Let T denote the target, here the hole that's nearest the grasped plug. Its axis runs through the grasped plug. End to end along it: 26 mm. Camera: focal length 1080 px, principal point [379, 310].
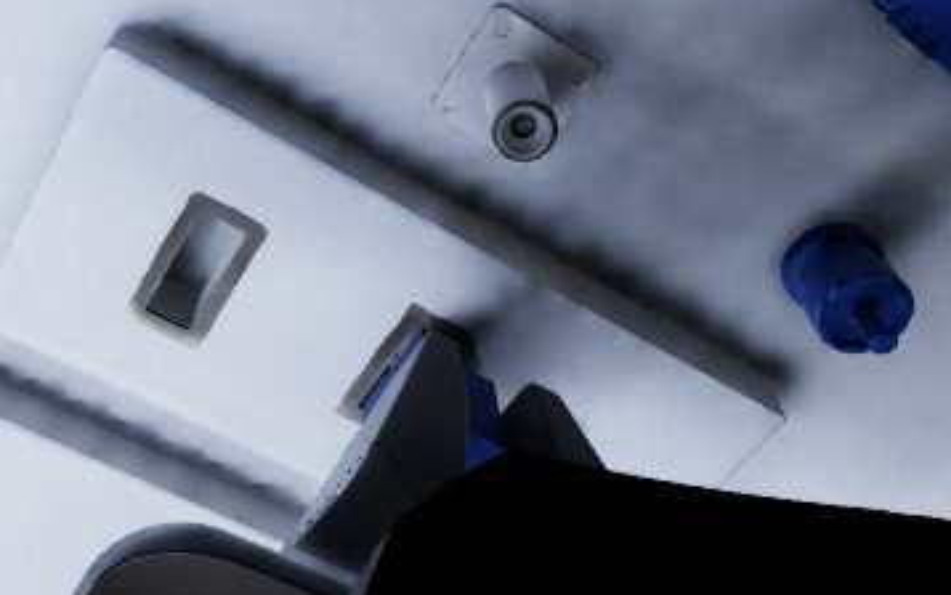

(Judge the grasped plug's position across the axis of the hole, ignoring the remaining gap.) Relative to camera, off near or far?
Near
